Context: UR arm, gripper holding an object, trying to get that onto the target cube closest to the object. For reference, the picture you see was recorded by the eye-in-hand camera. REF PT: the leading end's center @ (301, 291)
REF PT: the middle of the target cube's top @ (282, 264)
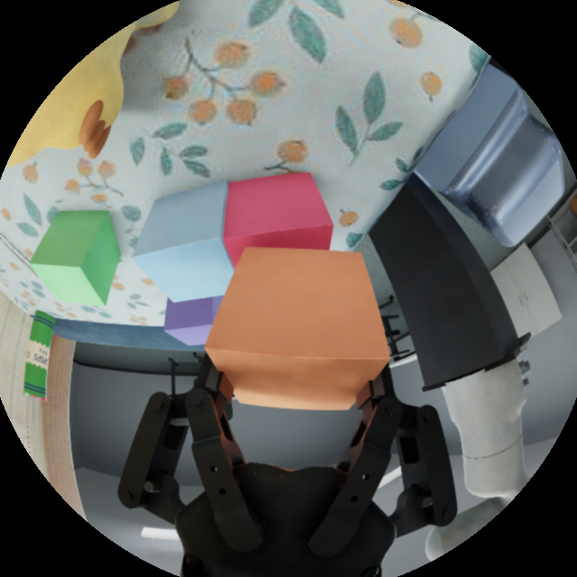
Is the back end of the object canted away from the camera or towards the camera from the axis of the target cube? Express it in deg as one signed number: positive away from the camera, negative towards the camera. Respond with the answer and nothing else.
-19
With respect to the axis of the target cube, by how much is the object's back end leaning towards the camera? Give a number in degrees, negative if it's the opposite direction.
19
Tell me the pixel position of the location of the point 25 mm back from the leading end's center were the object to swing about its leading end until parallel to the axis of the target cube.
(307, 325)
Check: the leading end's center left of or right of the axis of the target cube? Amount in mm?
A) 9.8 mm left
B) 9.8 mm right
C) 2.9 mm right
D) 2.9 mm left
B
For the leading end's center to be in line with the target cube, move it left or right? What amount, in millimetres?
9.8 mm left
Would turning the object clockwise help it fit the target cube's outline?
No.
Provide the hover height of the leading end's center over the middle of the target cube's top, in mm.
24.6
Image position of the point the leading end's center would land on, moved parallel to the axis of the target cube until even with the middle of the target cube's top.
(295, 263)
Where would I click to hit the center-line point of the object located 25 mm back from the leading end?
(299, 320)
